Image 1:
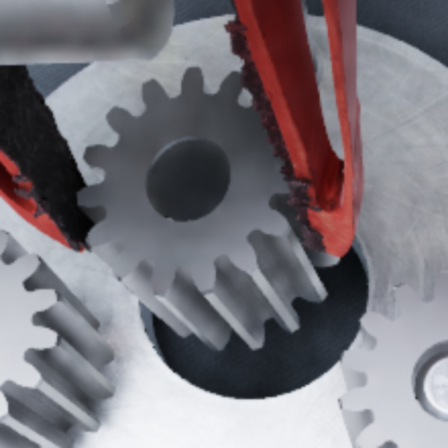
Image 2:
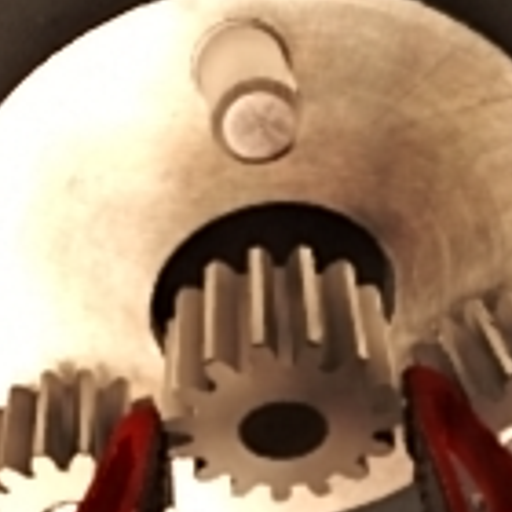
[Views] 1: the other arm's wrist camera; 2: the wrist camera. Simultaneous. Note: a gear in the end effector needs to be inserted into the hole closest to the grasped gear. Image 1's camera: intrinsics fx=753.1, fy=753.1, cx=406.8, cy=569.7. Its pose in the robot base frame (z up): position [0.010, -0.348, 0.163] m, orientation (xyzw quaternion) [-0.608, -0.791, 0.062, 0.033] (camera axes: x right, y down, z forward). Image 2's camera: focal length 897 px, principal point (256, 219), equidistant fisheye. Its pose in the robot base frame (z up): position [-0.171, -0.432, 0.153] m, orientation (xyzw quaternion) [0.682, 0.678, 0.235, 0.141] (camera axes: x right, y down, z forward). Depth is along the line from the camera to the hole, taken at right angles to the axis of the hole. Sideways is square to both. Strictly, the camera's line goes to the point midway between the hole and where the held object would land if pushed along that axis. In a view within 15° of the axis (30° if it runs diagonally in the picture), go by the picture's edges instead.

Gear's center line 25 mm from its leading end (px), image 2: (283, 428)
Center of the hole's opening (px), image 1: (253, 288)
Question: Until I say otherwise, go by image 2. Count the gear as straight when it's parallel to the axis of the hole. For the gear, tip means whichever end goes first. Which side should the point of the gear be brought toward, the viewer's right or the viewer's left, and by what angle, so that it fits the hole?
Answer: The viewer's left, 7°
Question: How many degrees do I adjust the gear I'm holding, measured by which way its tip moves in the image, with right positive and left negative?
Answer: -7°
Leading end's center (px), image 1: (240, 253)
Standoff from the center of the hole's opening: 9.9 mm
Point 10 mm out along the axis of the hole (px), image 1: (242, 263)
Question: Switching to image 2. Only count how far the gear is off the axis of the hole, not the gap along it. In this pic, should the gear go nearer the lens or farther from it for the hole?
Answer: Farther
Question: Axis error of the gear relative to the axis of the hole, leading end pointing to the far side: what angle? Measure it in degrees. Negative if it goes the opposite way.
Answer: -3
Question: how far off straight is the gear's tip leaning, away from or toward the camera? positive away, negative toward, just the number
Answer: -3°
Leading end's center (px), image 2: (277, 331)
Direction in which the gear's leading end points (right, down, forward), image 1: [0.14, 0.09, 0.99]
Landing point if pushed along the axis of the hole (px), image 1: (251, 278)
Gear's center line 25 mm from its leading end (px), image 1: (189, 181)
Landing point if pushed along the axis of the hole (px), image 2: (270, 301)
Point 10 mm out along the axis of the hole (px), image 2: (282, 340)
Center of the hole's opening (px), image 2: (274, 310)
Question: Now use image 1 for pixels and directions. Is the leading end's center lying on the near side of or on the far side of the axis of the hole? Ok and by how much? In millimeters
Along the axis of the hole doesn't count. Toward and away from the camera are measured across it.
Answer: Far side, 2.4 mm
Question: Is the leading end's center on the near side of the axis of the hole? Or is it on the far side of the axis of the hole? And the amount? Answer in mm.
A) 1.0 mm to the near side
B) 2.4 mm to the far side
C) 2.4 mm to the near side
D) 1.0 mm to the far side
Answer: B
